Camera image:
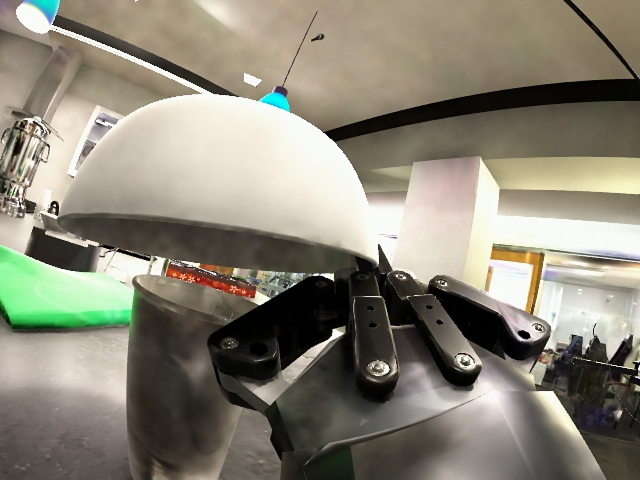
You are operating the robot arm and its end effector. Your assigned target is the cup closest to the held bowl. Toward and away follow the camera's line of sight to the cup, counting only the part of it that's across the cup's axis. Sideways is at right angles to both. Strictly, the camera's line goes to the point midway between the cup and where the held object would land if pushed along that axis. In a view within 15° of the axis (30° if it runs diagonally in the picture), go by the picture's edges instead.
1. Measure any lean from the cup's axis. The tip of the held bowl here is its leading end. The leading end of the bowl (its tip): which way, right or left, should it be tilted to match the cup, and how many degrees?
Left, 9°

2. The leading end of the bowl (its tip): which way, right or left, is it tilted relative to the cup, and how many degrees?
Right, 9°

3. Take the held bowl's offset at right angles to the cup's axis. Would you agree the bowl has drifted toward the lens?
Yes

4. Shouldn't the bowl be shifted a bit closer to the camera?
No

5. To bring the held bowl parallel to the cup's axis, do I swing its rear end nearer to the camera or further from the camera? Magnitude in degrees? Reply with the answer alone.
7 degrees nearer
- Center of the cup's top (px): (205, 296)
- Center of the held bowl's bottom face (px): (216, 256)
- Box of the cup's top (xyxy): [133, 273, 277, 323]
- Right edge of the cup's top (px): (276, 314)
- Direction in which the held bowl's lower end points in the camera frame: [-0.08, 0.98, -0.18]
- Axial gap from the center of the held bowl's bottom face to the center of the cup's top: 25.5 mm
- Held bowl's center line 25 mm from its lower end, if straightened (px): (229, 213)
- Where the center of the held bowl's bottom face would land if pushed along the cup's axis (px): (204, 301)
